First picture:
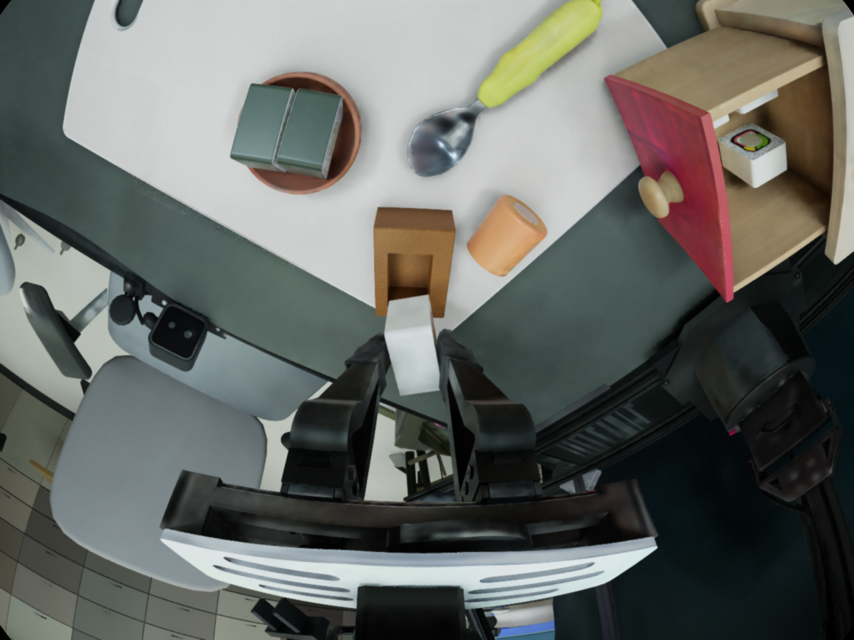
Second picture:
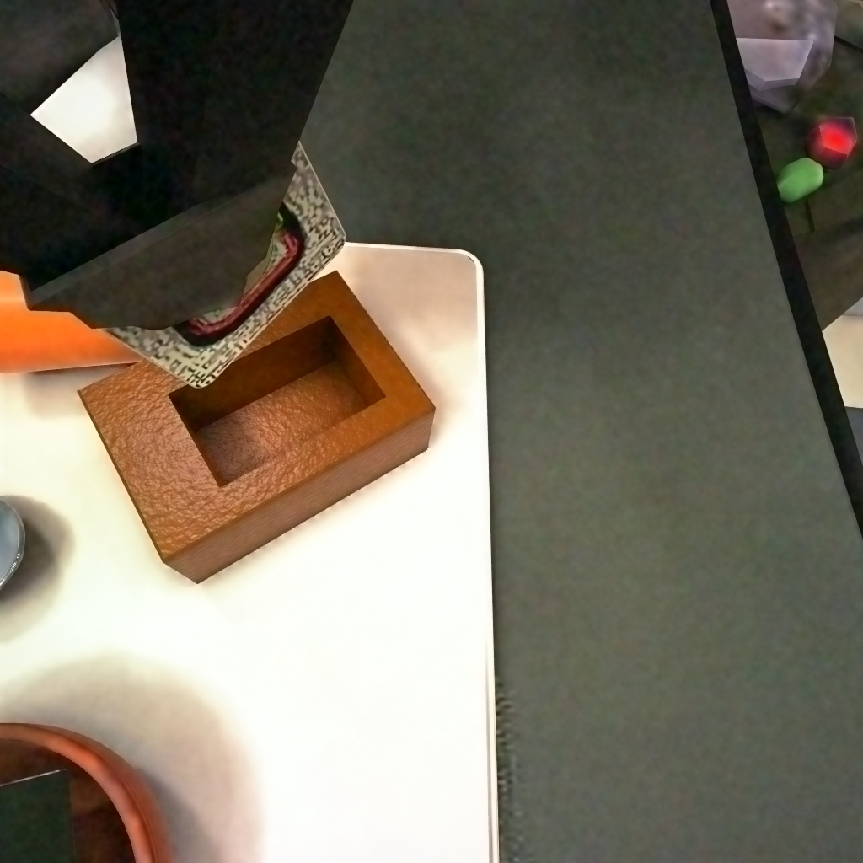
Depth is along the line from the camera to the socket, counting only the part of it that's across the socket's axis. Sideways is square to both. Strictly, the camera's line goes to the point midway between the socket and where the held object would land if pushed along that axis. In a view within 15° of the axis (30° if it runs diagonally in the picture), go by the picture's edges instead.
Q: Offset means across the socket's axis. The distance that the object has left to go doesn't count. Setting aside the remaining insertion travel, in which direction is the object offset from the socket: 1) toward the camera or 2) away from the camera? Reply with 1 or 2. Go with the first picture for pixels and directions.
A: 2

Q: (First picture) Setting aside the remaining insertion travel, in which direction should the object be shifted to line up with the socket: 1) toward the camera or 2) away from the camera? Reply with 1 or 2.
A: 1

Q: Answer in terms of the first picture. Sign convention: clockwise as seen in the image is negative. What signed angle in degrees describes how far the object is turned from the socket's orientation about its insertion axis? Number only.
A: 13

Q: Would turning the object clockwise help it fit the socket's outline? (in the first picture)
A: Yes.

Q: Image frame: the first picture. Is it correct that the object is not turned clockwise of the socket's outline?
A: Yes

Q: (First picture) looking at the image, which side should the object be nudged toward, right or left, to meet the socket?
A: left

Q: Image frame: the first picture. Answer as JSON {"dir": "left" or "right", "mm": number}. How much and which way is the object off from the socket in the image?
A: {"dir": "right", "mm": 3.8}

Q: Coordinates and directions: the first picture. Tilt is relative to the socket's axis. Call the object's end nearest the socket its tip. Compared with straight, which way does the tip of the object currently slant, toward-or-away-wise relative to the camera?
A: Away from the camera

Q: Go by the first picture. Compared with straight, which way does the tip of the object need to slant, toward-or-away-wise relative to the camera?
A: Toward the camera
